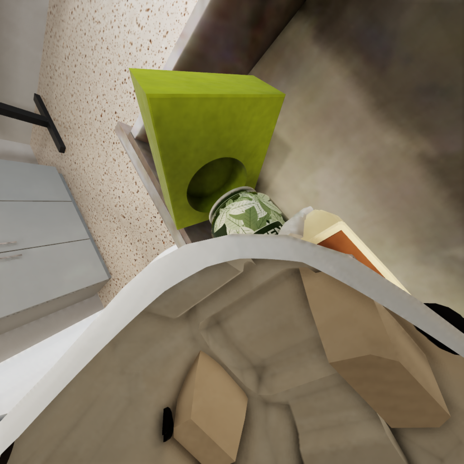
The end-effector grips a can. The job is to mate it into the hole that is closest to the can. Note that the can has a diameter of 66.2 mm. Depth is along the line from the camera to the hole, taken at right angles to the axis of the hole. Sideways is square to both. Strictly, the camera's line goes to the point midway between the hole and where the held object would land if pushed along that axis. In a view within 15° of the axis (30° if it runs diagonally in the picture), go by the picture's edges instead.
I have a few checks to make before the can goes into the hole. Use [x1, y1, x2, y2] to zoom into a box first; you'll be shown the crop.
[140, 130, 260, 250]
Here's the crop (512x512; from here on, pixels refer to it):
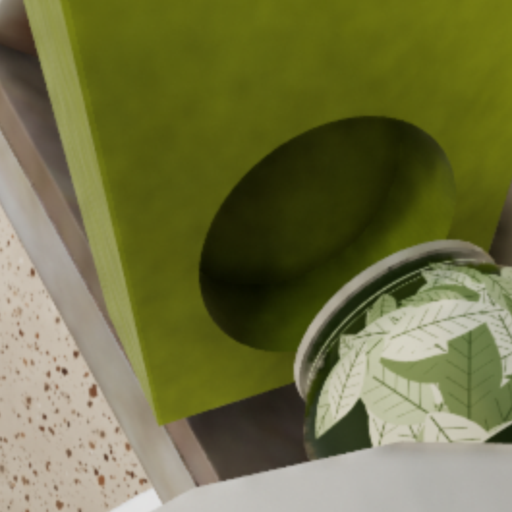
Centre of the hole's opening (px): [335, 250]
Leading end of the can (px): [397, 332]
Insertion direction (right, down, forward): [-0.49, -0.75, 0.44]
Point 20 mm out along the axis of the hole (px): [373, 304]
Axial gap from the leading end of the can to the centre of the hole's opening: 28 mm
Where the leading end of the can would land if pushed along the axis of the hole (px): [344, 257]
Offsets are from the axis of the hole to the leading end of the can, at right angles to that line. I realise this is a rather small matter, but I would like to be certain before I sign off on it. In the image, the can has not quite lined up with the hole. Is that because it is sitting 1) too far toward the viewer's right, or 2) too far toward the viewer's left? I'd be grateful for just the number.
1
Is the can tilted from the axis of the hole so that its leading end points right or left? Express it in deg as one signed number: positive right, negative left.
0
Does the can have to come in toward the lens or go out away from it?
in
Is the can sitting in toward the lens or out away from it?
out
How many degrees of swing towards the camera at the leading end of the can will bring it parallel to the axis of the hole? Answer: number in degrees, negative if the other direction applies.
-1
